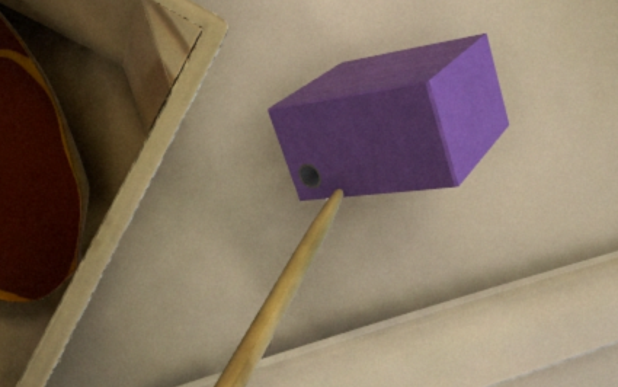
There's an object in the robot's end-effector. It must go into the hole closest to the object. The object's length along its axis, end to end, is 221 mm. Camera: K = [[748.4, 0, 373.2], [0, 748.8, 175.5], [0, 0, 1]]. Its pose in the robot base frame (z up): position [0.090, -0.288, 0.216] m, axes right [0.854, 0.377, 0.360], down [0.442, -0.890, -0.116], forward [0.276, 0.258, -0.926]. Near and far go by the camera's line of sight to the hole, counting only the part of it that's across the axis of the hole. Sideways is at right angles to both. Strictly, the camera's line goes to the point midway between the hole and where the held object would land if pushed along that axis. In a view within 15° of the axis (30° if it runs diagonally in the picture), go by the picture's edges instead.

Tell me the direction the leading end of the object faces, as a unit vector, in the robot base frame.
[0.22, 0.78, -0.58]
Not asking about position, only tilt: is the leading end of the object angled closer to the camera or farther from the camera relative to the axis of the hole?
farther
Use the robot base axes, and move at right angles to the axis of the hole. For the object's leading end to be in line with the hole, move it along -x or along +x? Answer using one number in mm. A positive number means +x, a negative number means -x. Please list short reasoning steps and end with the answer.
Move down in the image ≈ -7.6 mm, along [0.90, -0.42, 0.11]
Move farther from the camera ≈ 5.6 mm, along [-0.13, -0.52, -0.84]
x: -7.6 × 0.9 + 5.6 × -0.13 = -7.6 mm
Answer: -7.6
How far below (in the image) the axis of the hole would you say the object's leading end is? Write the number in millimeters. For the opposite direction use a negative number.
7.6
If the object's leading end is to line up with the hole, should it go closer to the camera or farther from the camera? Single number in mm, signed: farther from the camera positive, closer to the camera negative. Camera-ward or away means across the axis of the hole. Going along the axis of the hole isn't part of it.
5.6
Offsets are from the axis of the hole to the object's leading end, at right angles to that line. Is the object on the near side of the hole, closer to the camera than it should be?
Yes
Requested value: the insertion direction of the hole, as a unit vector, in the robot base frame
[0.41, 0.74, -0.52]
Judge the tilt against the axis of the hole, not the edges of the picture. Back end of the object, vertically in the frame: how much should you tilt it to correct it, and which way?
11°, up
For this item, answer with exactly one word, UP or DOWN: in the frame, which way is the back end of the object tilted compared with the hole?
DOWN
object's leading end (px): (339, 191)
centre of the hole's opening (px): (309, 176)
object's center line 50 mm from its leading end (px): (256, 340)
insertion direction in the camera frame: [0.44, -0.42, 0.79]
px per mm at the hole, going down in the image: 4.1
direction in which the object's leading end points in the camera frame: [0.27, -0.53, 0.80]
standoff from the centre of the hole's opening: 1.9 mm
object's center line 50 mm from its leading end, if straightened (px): (210, 309)
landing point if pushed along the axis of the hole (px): (343, 188)
